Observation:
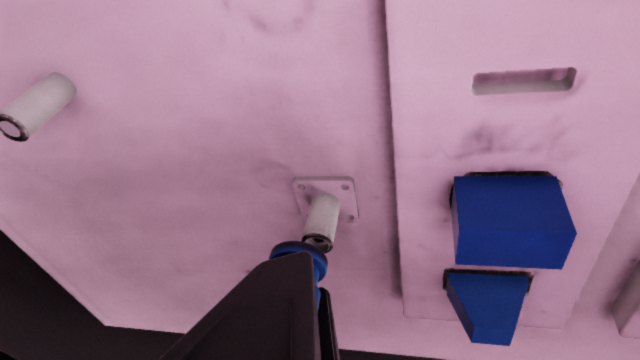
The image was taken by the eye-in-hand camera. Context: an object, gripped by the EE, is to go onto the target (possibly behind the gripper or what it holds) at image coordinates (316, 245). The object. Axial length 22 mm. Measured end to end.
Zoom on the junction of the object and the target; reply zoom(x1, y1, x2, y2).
zoom(260, 210, 360, 310)
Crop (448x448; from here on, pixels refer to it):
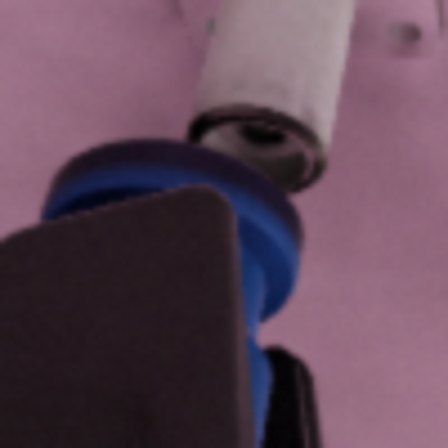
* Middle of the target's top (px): (254, 157)
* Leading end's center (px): (176, 214)
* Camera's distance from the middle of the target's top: 10.6 cm
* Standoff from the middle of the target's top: 6.4 mm
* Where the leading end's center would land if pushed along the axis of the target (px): (199, 123)
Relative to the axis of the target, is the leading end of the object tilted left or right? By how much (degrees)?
1° left
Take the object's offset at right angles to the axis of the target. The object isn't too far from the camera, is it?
No, it isn't.
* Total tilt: 2°
